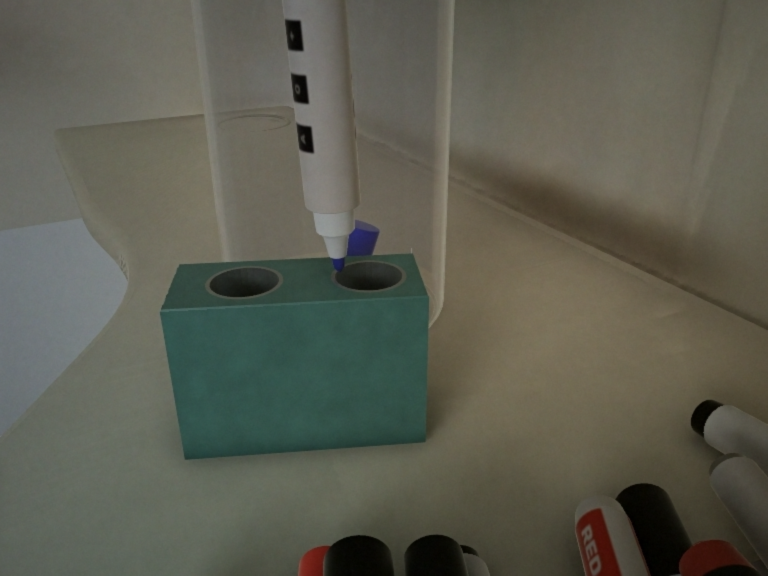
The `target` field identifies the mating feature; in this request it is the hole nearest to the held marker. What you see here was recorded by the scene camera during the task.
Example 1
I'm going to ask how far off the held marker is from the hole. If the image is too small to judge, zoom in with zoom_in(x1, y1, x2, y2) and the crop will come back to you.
zoom_in(250, 100, 520, 370)
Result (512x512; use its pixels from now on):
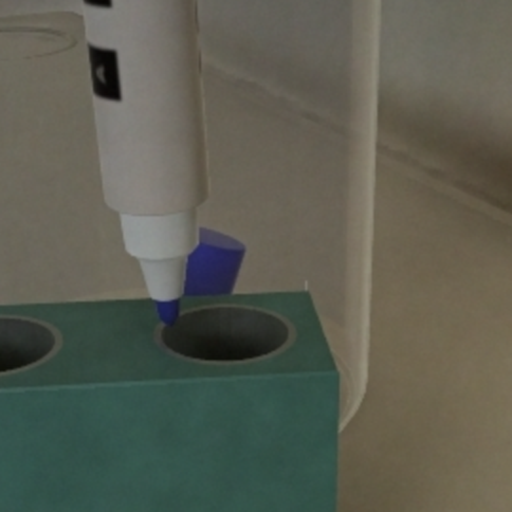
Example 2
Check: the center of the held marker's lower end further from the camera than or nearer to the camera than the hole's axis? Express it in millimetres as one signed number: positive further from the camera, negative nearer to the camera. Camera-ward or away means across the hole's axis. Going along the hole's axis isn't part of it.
3.0
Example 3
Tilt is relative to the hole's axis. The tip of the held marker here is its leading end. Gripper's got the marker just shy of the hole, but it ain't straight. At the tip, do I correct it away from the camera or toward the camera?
Toward
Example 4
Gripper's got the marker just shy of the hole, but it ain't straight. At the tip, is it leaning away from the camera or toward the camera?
Away
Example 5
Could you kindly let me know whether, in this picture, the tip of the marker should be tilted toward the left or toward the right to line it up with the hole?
The tip should be tilted toward the left.
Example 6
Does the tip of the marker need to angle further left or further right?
Further left
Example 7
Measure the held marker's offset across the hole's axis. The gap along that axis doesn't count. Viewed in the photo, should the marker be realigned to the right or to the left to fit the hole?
Right
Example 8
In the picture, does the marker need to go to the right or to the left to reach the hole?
It needs to go to the right.
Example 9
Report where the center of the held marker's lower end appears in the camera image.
(169, 325)
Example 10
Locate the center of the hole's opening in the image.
(225, 333)
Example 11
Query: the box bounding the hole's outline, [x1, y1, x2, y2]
[160, 307, 288, 361]
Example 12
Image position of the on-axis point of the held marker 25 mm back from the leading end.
(156, 187)
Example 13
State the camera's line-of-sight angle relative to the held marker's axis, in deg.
64
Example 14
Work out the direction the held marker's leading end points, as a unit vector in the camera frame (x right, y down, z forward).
[0.05, 0.88, 0.47]
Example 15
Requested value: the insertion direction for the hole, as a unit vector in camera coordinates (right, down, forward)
[0.01, 0.90, 0.44]
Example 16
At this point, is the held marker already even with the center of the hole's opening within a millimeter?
Yes
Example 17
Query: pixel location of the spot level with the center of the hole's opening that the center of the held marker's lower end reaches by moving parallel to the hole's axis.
(169, 327)
